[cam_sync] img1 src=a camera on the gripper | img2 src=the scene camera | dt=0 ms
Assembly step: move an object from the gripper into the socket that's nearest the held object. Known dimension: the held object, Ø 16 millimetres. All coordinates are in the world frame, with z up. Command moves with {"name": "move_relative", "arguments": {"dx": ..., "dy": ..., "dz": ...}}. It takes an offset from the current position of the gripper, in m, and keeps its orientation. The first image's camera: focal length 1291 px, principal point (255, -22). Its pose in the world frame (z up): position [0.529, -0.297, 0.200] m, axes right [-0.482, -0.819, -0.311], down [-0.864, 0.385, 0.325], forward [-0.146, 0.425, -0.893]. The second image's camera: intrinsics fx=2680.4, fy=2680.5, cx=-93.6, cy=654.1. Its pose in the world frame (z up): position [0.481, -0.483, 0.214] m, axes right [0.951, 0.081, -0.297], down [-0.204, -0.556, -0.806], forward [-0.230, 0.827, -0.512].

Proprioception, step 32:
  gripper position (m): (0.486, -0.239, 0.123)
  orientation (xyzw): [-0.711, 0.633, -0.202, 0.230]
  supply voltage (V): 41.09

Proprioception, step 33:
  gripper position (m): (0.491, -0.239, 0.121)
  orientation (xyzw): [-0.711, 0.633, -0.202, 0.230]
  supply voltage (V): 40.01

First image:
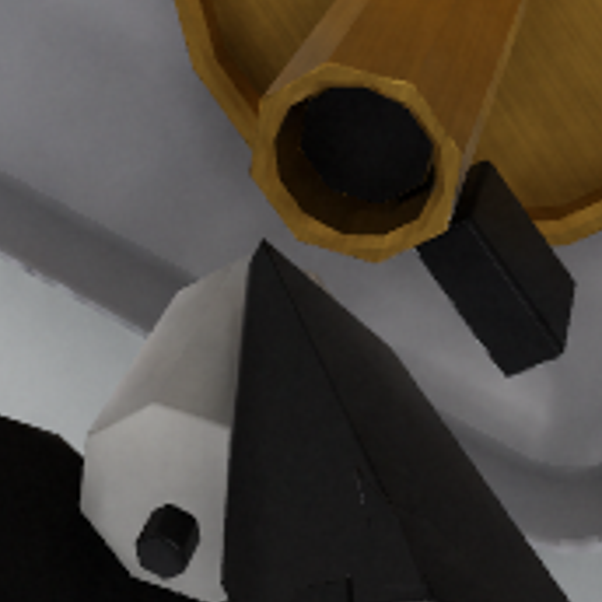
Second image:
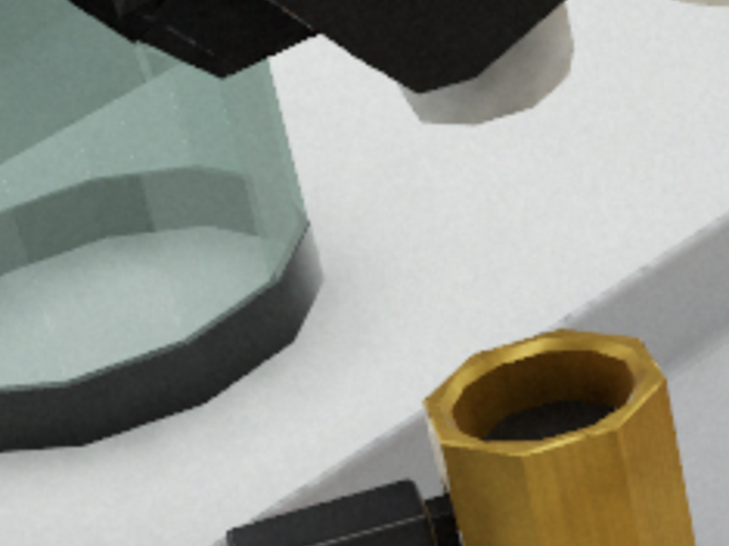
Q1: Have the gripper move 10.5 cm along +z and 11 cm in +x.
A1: {"name": "move_relative", "arguments": {"dx": 0.110, "dy": 0.000, "dz": 0.105}}
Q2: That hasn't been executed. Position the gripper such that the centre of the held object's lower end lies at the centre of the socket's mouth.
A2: {"name": "move_relative", "arguments": {"dx": -0.001, "dy": 0.002, "dz": -0.034}}
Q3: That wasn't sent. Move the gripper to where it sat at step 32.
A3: {"name": "move_relative", "arguments": {"dx": -0.005, "dy": 0.000, "dz": 0.002}}
